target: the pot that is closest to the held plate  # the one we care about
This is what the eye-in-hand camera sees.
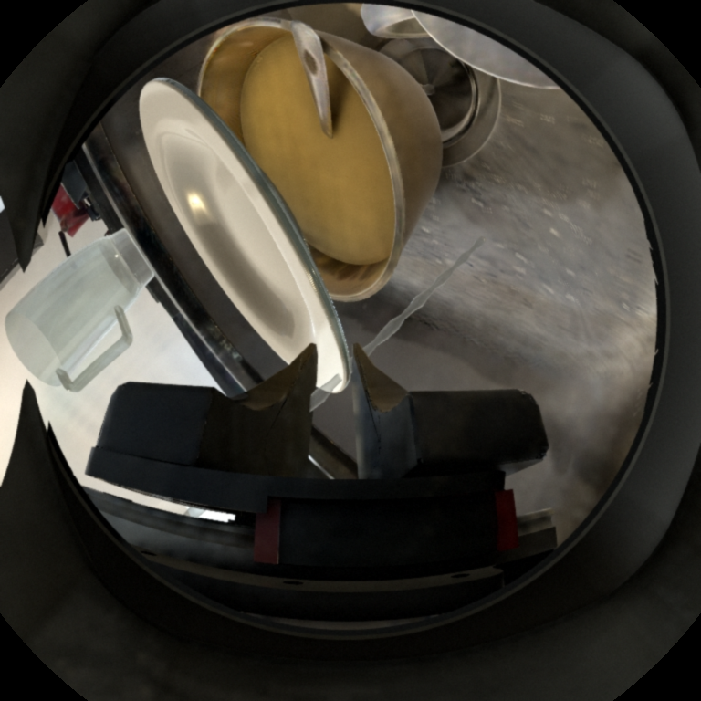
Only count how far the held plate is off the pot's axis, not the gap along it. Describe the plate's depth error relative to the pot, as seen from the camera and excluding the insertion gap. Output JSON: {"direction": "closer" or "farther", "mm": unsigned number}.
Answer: {"direction": "farther", "mm": 5.7}
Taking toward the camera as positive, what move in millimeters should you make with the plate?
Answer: 5.7 mm
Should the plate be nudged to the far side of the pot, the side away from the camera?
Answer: No
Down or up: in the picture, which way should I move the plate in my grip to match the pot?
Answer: up
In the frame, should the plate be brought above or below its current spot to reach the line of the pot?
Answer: Above
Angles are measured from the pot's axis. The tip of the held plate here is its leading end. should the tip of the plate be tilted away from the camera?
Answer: yes
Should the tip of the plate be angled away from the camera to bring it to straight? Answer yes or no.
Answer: yes
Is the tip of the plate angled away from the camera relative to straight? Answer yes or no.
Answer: no
